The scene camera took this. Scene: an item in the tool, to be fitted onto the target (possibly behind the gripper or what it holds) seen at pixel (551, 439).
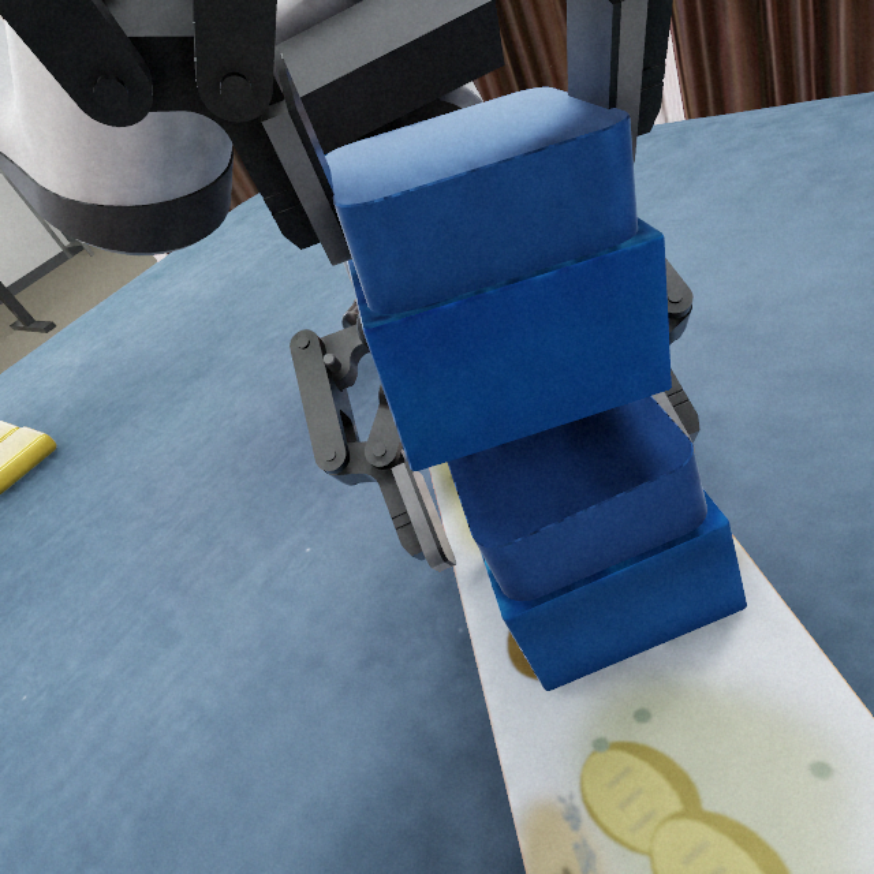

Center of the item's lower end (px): [506, 368]
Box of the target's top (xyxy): [434, 346, 708, 558]
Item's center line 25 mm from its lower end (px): [487, 282]
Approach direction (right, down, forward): [0.38, 0.72, 0.57]
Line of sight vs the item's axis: 59.7°
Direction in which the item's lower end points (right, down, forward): [0.24, 0.79, 0.57]
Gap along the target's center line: 21.2 mm
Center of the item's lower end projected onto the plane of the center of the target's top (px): [529, 425]
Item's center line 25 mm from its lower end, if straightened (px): [473, 288]
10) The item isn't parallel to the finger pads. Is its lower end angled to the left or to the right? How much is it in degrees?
1.6° left
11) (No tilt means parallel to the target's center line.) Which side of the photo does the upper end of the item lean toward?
The right.
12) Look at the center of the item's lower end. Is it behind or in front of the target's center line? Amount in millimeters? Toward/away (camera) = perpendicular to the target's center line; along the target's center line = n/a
9.5 mm behind
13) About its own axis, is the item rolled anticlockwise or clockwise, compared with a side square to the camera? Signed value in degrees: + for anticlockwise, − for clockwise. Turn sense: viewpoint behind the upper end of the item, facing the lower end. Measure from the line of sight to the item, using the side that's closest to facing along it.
9.7
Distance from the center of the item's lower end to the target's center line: 10.3 mm
